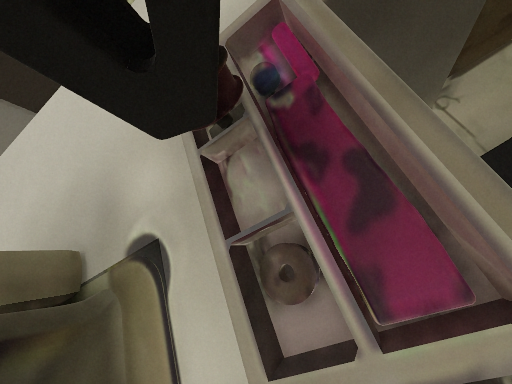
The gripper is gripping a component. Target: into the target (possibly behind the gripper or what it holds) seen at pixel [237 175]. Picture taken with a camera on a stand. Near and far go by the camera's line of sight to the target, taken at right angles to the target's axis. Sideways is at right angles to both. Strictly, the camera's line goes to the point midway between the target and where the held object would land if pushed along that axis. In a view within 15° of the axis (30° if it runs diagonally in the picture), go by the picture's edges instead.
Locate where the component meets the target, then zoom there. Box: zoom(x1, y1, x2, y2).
zoom(160, 60, 430, 330)
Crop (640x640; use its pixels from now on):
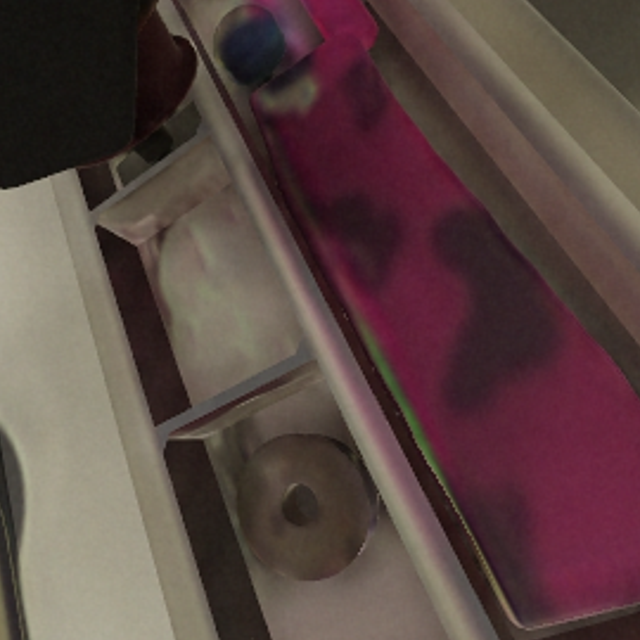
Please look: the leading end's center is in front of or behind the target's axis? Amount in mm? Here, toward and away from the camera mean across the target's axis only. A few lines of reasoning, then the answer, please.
Leading end at [118, 101], target at [183, 273]
Gap along the axis ≈ 30.7 mm
Pushed straight in, it lands at [233, 211]
Its miss has a component of 4.3 px toward the viewer
Scale that way ≈ 4.75 px/mm
Offset = 4.3 / 4.75 = 0.9 mm
So: in front, 0.9 mm
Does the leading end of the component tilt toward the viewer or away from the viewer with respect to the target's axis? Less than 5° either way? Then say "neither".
toward
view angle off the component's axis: 66°
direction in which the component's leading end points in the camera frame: [0.41, 0.50, 0.76]
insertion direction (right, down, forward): [0.44, 0.23, 0.87]
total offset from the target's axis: 13.5 mm
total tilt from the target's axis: 17°
